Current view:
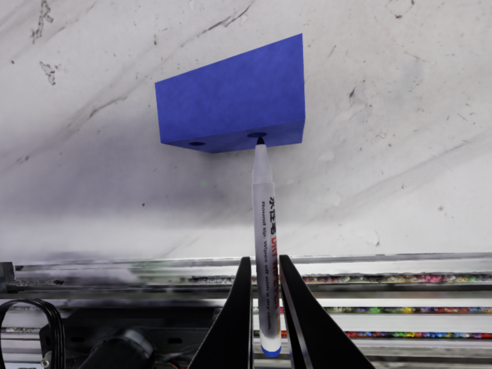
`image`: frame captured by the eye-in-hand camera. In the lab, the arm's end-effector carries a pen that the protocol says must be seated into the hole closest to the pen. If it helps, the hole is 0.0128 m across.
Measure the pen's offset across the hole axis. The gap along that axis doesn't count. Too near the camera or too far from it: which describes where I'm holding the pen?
Too near the camera.
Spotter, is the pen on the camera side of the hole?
Yes
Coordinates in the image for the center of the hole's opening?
(256, 135)
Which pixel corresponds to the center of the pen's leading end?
(260, 136)
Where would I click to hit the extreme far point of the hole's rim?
(257, 137)
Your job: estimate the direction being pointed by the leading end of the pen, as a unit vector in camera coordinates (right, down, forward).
[-0.06, -1.00, -0.04]
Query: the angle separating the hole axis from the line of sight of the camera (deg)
76
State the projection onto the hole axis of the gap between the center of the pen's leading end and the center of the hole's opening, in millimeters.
3
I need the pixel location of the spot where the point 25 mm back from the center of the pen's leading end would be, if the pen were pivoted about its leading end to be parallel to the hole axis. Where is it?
(262, 179)
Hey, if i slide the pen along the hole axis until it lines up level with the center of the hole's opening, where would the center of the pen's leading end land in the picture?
(259, 131)
